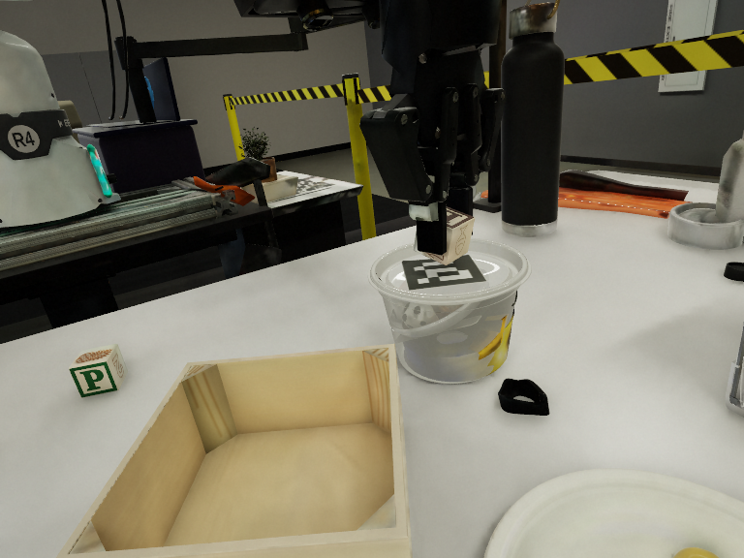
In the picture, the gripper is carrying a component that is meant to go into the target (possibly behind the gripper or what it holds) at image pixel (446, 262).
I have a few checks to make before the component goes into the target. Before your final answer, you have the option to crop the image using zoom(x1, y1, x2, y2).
zoom(250, 100, 580, 430)
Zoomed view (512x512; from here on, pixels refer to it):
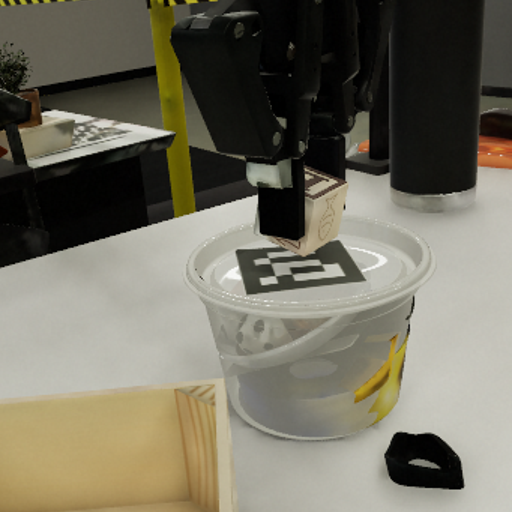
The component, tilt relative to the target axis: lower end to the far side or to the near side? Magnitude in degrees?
8° to the far side
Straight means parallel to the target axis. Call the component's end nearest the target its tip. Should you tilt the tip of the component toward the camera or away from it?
toward
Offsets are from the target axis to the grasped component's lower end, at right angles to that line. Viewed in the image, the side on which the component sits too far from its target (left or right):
Left
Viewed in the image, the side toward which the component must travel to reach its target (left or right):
Right
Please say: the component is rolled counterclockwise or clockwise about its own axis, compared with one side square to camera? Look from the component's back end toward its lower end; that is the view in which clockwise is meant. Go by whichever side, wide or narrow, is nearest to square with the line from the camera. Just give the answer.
Clockwise
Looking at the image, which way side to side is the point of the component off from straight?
Left
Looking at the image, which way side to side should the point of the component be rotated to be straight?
Right
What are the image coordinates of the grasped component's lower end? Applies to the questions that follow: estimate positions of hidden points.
[295, 235]
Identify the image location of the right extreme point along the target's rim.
[420, 245]
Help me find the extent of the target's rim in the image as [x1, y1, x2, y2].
[194, 215, 422, 300]
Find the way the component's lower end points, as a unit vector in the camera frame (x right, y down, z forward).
[-0.08, 0.84, 0.53]
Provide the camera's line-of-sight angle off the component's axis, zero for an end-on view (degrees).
62
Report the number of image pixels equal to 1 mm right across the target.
2.1
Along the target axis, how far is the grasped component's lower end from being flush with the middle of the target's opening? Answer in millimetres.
9 mm
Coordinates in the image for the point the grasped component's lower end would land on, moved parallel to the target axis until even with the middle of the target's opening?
[296, 253]
